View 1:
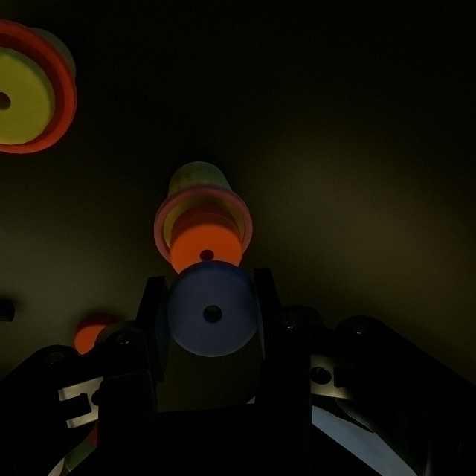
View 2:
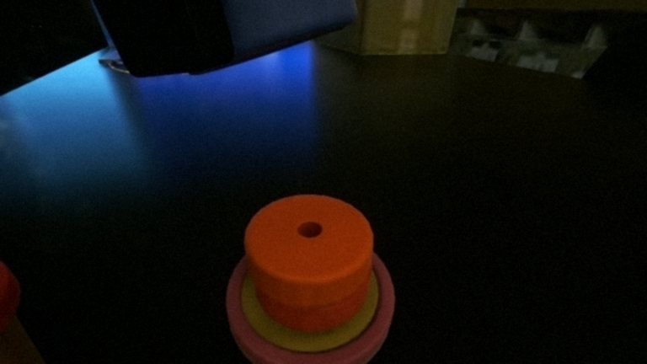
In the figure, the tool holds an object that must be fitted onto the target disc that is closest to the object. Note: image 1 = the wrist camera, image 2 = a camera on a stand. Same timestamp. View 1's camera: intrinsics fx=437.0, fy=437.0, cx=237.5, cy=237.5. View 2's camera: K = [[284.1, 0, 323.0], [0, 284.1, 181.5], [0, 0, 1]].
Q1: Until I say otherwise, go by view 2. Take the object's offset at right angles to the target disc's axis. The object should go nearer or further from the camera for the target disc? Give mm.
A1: Nearer, 4.3 mm.

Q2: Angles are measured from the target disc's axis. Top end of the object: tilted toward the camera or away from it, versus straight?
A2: Away

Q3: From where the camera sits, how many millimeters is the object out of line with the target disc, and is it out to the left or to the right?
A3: 7.9 mm, to the left

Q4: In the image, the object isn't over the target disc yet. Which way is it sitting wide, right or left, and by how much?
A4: Left, 7.9 mm

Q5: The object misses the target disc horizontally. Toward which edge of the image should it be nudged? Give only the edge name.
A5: right

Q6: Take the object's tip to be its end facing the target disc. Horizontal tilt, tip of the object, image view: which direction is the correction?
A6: Left

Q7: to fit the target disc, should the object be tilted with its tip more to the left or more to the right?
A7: left
